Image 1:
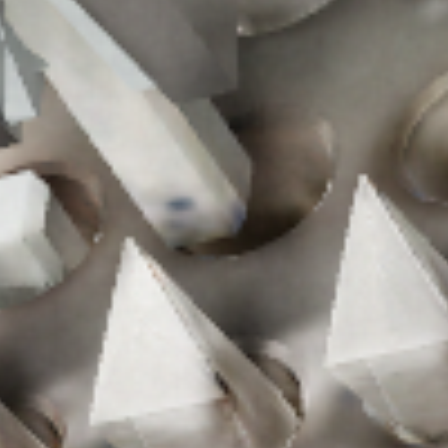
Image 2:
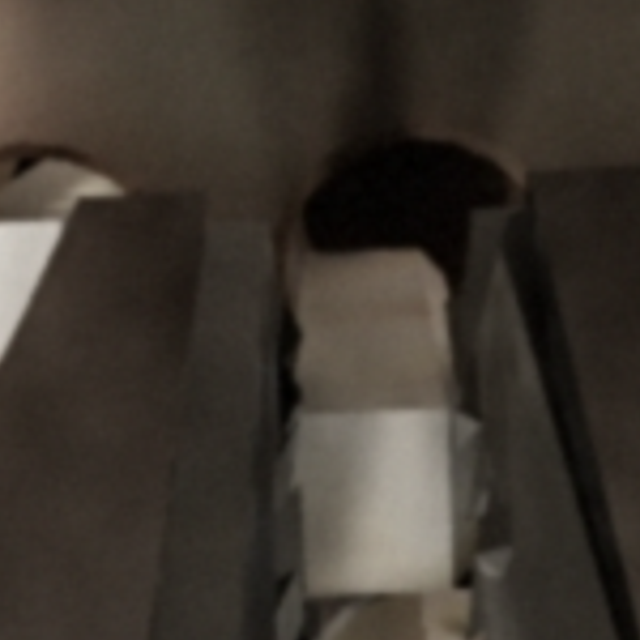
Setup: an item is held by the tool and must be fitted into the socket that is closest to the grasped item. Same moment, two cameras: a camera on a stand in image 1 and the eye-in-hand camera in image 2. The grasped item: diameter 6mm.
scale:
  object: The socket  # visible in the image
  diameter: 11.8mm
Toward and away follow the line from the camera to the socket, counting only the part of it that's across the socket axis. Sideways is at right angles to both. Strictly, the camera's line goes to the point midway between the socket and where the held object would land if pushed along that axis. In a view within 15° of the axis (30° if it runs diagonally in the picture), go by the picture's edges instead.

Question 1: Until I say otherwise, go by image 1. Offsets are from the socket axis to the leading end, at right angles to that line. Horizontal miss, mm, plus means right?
-3 mm

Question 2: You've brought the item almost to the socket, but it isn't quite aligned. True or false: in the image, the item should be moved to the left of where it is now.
False

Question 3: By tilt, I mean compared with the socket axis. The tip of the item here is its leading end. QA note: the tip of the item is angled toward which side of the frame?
Right

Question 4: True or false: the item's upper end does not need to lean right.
false

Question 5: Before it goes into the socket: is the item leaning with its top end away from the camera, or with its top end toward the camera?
toward

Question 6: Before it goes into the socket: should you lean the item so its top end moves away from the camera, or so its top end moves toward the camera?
away

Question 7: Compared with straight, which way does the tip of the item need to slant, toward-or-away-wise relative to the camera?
Toward the camera
